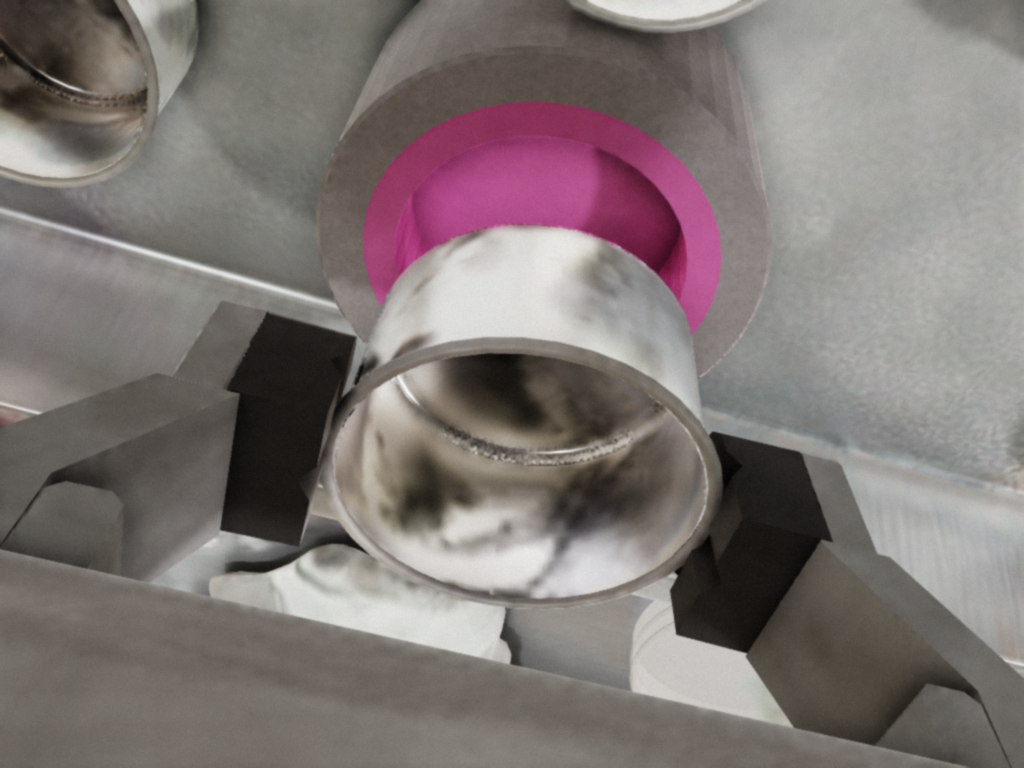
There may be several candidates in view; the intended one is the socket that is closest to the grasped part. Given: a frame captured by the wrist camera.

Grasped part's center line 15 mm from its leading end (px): [523, 435]
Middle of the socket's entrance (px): [538, 268]
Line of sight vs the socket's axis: 37 degrees
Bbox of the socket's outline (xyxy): [394, 136, 686, 374]
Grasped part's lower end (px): [533, 349]
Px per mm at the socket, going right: 6.9
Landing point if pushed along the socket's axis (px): [545, 250]
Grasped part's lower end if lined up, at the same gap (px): [525, 367]
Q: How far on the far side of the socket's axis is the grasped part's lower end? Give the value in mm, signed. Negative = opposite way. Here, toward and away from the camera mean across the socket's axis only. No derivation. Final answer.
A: -3
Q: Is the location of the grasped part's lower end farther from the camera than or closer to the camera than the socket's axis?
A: Closer
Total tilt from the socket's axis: 1 degree
